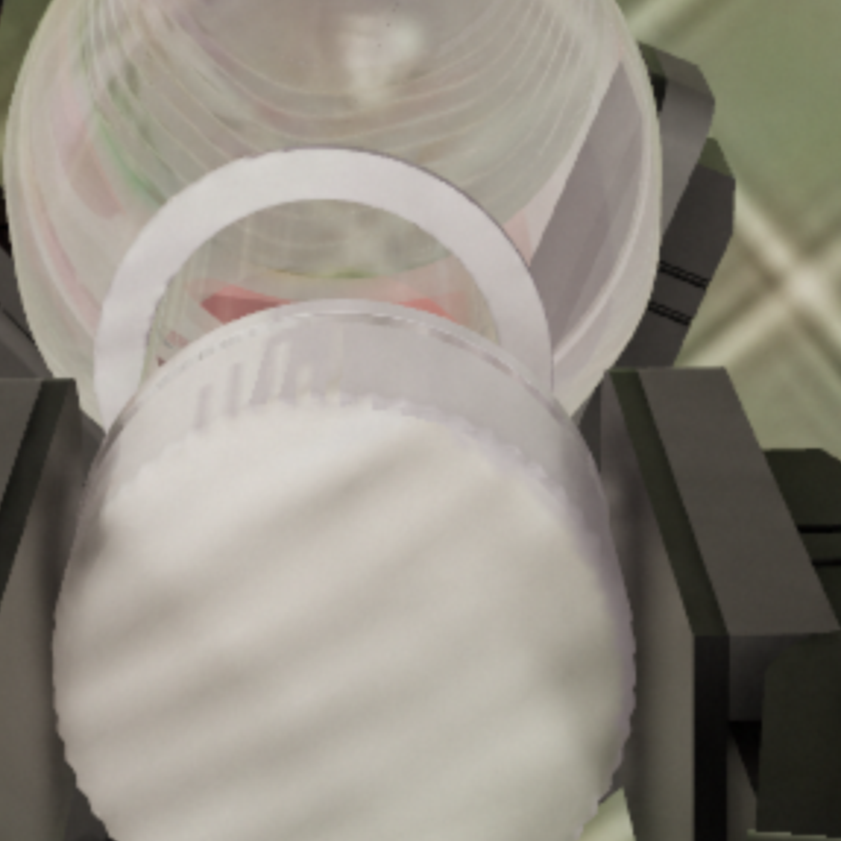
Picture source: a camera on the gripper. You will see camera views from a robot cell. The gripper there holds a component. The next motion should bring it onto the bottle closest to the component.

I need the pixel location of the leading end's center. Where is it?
(344, 555)
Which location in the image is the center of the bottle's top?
(323, 371)
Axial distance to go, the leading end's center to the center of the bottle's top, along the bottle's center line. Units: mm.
37 mm
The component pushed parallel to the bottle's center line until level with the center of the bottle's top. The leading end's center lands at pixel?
(348, 339)
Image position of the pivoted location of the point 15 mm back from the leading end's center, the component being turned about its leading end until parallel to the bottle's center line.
(341, 674)
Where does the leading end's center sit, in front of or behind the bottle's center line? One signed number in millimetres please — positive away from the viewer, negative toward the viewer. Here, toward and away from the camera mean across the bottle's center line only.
-2
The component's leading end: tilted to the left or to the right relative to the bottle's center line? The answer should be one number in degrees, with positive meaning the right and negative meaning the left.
0
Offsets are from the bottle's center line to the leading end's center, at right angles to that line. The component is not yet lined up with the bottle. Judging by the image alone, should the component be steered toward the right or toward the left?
Toward the left
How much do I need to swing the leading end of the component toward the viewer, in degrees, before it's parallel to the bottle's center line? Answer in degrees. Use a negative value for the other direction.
0
